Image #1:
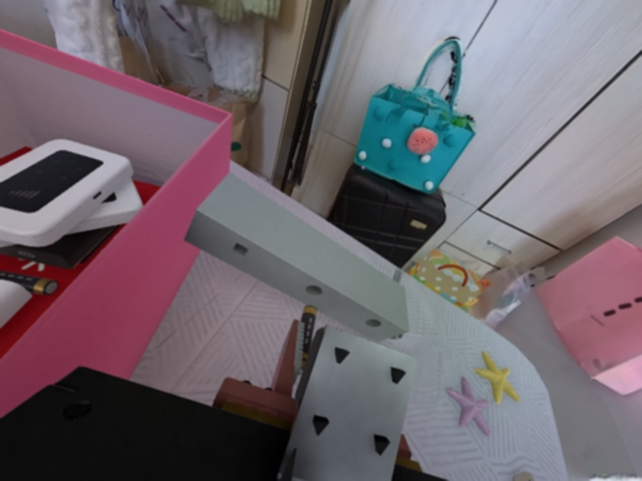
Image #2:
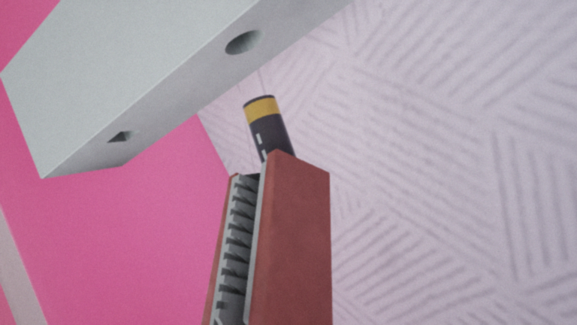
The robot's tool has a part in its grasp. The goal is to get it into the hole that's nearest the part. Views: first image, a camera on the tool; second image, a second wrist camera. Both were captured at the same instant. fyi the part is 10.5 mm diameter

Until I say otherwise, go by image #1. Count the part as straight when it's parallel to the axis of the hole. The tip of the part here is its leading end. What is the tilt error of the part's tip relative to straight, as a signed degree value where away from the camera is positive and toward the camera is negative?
+7°

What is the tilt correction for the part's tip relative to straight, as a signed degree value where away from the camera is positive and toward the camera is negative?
-7°

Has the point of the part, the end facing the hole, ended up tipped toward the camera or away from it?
Away from it

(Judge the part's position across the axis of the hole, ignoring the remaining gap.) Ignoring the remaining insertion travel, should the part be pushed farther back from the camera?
Yes.

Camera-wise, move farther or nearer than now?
Farther

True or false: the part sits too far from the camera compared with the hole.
False
